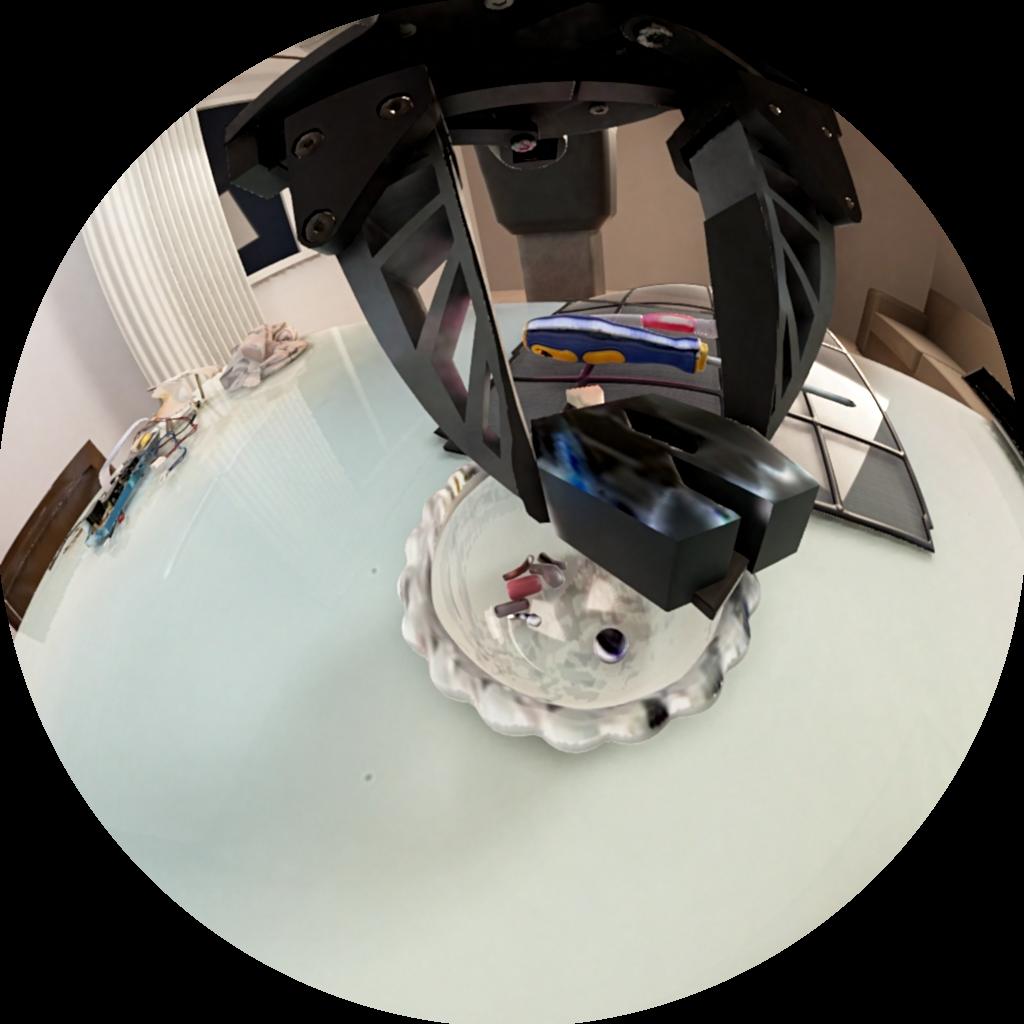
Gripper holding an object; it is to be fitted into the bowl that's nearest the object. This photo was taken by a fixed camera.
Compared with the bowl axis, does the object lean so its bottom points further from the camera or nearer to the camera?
nearer

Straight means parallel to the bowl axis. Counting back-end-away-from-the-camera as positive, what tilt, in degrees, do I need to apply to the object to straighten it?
-9 degrees

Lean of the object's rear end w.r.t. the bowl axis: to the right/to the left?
left

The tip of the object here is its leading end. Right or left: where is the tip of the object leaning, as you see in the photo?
right

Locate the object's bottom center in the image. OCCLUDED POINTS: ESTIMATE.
(659, 512)

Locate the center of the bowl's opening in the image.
(580, 540)

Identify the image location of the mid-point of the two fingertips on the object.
(657, 486)

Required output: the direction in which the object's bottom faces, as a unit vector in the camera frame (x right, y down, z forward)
[0.18, 0.77, 0.62]

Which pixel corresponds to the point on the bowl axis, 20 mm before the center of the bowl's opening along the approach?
(579, 477)

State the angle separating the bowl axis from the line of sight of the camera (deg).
36°

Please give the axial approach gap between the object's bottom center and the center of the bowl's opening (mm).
8.5 mm

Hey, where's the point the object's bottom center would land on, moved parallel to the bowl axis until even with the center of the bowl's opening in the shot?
(653, 536)
